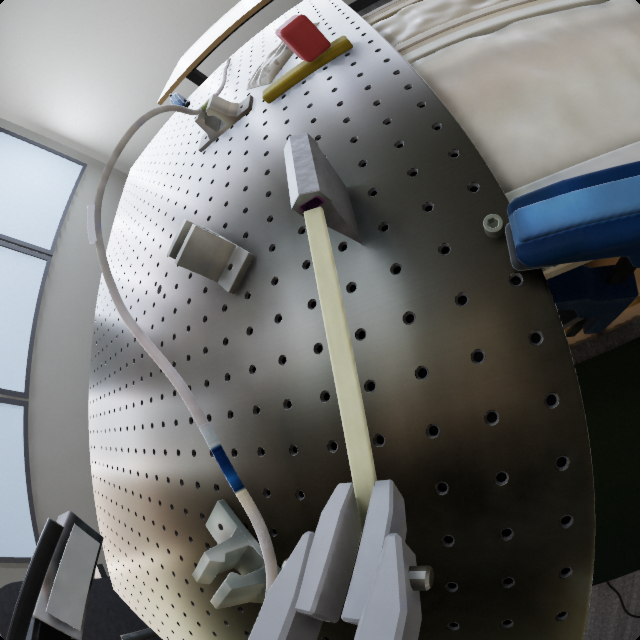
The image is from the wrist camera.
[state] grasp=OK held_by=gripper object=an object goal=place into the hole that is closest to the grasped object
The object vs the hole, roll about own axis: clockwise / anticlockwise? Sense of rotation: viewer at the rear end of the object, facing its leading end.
Clockwise
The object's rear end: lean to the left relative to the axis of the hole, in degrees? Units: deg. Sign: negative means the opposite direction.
-1
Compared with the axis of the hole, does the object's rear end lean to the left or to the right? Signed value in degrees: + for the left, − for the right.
-1
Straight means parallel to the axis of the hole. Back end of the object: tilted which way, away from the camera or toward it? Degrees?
Away from the camera, 5°
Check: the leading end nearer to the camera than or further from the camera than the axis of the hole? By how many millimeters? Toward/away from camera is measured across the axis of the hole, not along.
0.6 mm further
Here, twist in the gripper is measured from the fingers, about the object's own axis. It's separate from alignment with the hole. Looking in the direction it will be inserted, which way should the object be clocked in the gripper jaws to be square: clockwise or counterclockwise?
Counterclockwise
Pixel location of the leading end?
(313, 210)
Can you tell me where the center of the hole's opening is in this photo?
(311, 204)
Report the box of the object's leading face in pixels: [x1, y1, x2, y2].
[303, 205, 322, 215]
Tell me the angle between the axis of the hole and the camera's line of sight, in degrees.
48
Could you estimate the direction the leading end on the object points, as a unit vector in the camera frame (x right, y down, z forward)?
[-0.17, -0.95, 0.27]
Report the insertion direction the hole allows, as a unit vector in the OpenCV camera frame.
[-0.15, -0.92, 0.35]
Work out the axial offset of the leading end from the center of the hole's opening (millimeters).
2.9
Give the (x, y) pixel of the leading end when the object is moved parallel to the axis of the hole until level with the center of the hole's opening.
(312, 205)
